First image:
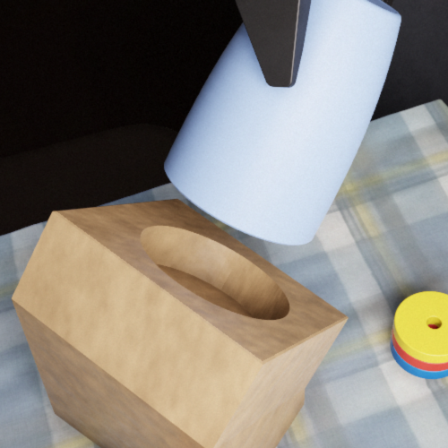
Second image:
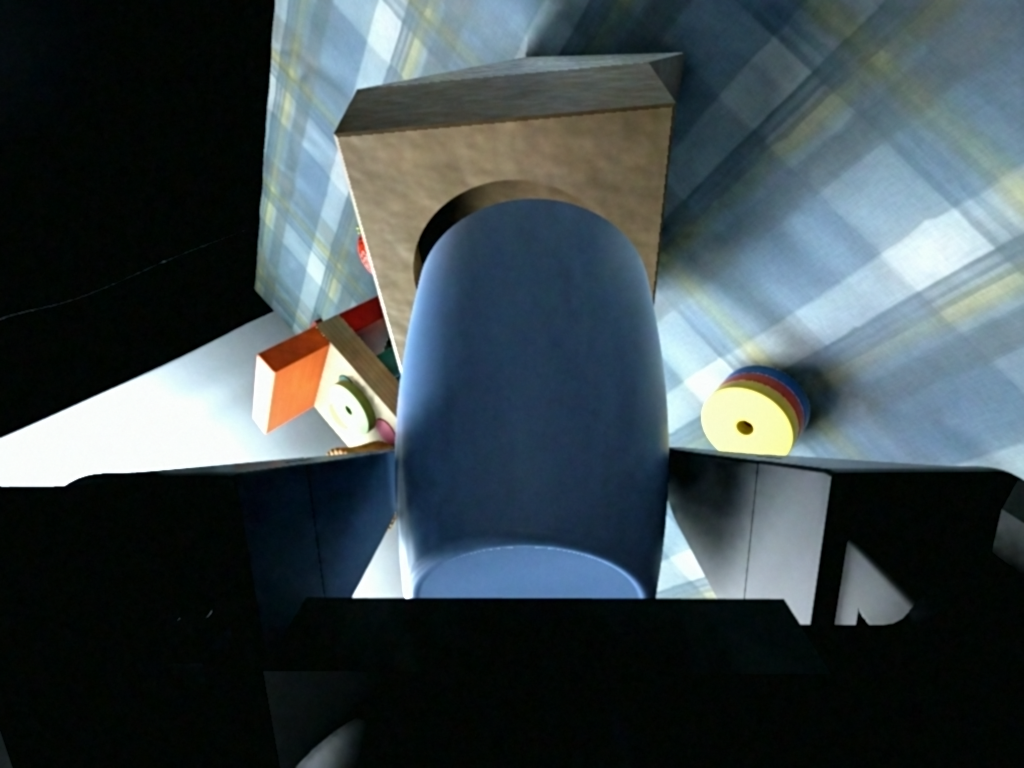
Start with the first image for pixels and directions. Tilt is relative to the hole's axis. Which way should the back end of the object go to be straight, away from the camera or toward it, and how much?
Away from the camera, 3 degrees.
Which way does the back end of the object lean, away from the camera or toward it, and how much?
Toward the camera, 3 degrees.
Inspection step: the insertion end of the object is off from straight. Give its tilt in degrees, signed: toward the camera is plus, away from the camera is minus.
-3°
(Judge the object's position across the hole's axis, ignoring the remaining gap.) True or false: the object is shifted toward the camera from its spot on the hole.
False
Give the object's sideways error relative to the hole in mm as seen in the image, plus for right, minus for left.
-6 mm
